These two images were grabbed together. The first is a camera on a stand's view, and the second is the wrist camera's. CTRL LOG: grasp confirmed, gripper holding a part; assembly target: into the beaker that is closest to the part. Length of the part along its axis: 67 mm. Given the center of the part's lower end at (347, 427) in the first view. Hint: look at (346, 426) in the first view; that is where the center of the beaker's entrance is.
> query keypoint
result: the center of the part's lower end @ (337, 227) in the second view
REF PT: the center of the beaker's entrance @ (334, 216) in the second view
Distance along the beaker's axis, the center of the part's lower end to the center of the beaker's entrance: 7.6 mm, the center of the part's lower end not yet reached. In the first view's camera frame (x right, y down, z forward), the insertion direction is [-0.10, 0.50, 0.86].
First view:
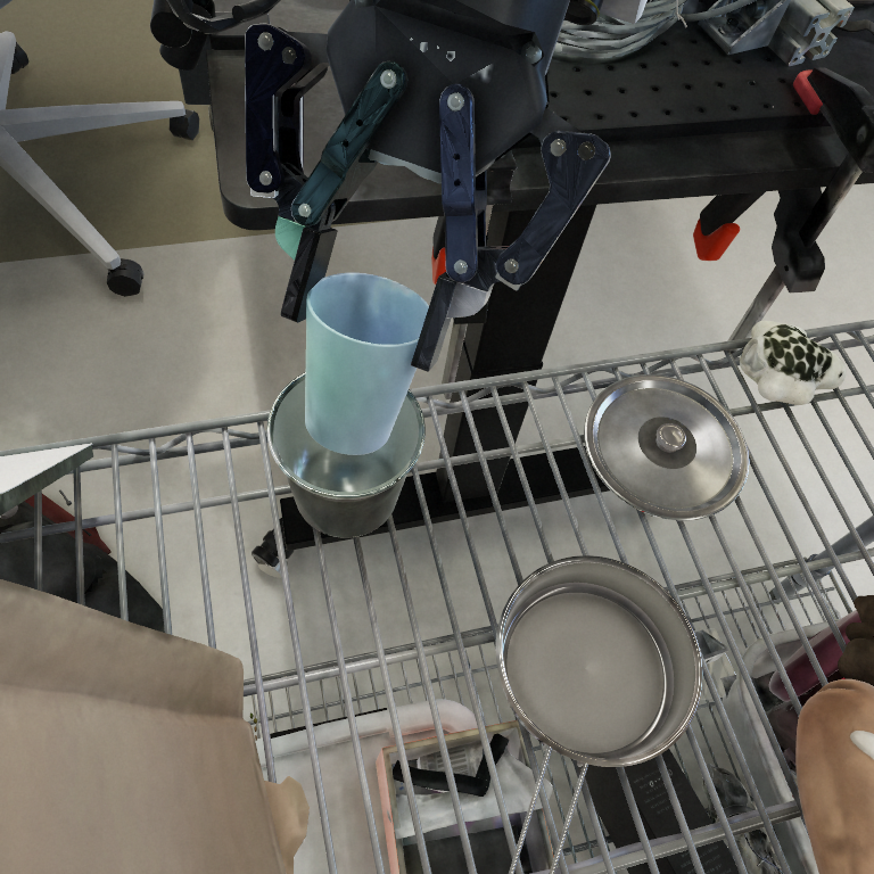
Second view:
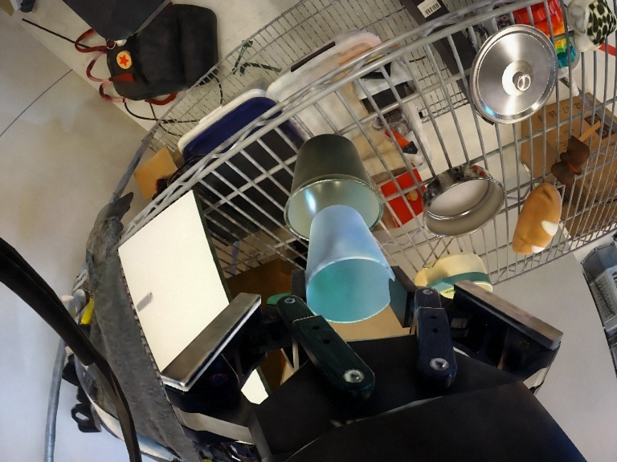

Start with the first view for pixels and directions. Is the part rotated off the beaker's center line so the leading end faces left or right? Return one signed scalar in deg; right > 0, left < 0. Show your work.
Leading end at (347, 427)
50 mm back along its center line: (365, 338)
If it were straight, that would be at (347, 364)
The difference has a component of 17.9 px right
At about 2.42 px/mm, that's 17.9 / 2.42 = 7.4 mm
Its back end leans asin(7.4 / 50) = 9° that way, so its leading end points left
So: -9

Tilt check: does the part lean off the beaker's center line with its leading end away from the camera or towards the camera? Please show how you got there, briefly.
Leading end at (347, 427)
50 mm back along its center line: (365, 338)
If it were straight, that would be at (347, 364)
The difference has a component of 29.8 px away from the camera
At about 1.95 px/mm, that's 29.8 / 1.95 = 15.3 mm
Its back end leans asin(15.3 / 50) = 18° that way, so its leading end points towards the camera
So: towards

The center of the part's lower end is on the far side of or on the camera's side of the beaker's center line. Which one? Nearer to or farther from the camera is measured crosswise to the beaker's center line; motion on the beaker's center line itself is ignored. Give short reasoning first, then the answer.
The first view: leading end at (347, 427), beaker at (346, 426)
The second view: leading end at (337, 227), beaker at (334, 216)
Let g be the gap along the axis, d the offset away from the first view's camera, and s the offset to the right in the first view
s ≈ 0.2 mm
In the first view it looks -0.2 mm out along the axis: 0.52 g + 0.86 d = -0.2
In the second view it looks 8.8 mm out along the axis: 0.77 g - 0.62 d - 0.17 s = 8.8
Solving: g = 7.6 mm, d = -4.8 mm
So: camera's side

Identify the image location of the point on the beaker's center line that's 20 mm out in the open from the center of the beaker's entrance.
(347, 403)

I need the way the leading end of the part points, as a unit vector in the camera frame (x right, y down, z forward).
[-0.23, 0.74, 0.64]

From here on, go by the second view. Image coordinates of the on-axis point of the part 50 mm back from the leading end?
(347, 272)

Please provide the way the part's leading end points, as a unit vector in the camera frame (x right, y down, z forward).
[-0.04, -0.54, 0.84]

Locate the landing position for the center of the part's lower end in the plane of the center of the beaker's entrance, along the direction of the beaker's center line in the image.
(336, 219)

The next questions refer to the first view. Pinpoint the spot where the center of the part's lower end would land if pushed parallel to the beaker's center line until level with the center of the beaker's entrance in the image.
(347, 435)

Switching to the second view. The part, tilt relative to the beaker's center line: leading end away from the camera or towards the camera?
away

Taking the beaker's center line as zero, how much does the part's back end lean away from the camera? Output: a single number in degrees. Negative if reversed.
-20
